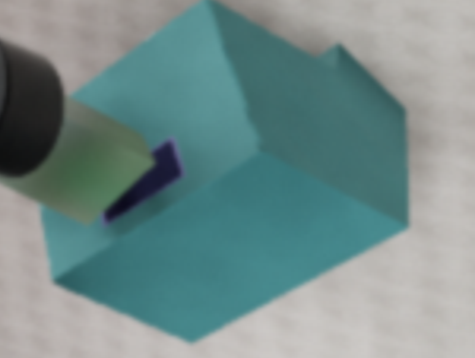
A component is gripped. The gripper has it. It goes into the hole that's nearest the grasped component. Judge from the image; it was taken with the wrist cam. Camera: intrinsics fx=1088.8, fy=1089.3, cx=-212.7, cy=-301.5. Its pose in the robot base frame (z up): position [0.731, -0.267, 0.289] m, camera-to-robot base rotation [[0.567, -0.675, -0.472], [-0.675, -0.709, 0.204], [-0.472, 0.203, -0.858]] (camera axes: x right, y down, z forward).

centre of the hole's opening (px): [138, 181]
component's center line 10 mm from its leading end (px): [80, 163]
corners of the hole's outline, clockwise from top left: [98, 187], [171, 139], [182, 175], [106, 224]
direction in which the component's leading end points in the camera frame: [0.82, 0.49, 0.29]
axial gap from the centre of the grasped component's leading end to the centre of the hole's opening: 4 mm
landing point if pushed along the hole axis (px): [130, 187]

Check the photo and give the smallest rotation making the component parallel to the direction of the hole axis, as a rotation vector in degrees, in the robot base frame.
[0, 0, 0]

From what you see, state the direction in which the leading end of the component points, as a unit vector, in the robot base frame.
[-0.01, -0.84, -0.54]

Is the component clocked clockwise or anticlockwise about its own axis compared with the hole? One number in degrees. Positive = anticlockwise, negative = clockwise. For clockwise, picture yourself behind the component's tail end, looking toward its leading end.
+11

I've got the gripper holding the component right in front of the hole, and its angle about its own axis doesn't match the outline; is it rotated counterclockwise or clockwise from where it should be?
It's rotated 11° counterclockwise from where it should be.

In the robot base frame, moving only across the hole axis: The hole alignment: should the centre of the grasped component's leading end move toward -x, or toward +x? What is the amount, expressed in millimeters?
+x, 2 mm

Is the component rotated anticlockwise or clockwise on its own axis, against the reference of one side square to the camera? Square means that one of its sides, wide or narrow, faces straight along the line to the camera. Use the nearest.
clockwise
